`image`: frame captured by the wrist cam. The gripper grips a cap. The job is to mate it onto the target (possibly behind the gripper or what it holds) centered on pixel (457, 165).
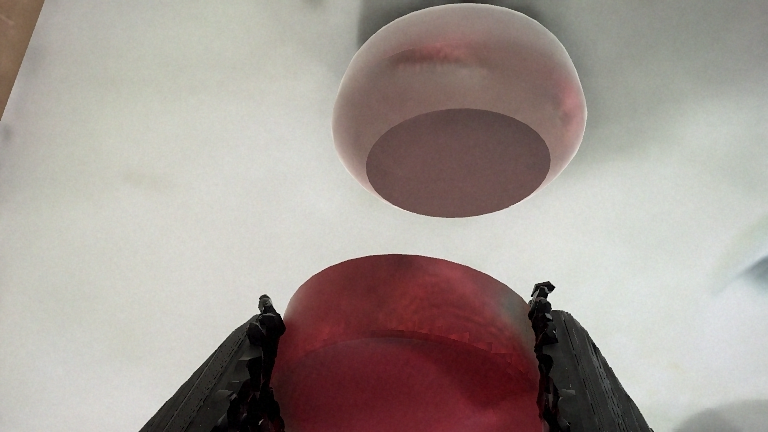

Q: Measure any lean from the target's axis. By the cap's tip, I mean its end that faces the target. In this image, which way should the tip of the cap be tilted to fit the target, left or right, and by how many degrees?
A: Left, 2 degrees

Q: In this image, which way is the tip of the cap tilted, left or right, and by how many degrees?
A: Right, 2 degrees

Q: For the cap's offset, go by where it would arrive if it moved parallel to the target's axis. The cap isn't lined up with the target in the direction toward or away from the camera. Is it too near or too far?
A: Too far

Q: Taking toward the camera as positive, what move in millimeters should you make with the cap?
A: 8.7 mm

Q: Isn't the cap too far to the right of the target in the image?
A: No
